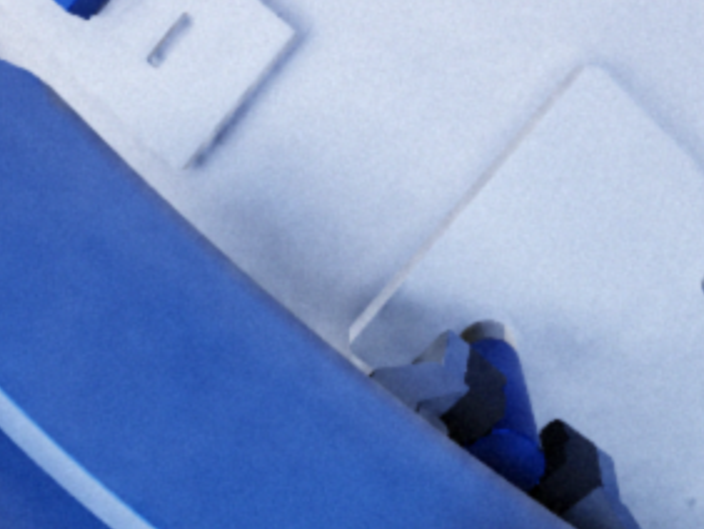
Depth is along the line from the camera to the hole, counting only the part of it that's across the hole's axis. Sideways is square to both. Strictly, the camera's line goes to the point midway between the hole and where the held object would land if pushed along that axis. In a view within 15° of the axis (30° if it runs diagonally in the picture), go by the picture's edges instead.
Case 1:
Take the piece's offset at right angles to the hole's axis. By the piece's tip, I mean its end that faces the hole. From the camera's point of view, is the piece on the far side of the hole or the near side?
The near side
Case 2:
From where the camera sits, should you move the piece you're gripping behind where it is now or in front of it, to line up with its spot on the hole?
Behind
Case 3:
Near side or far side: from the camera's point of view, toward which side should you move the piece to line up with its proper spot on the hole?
Far side
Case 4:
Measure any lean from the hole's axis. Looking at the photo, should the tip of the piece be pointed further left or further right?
It should be pointed further left.
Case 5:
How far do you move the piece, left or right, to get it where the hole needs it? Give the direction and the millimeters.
1.6 mm right
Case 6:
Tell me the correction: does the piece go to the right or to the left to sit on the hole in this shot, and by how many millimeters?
To the right, 1.6 millimeters
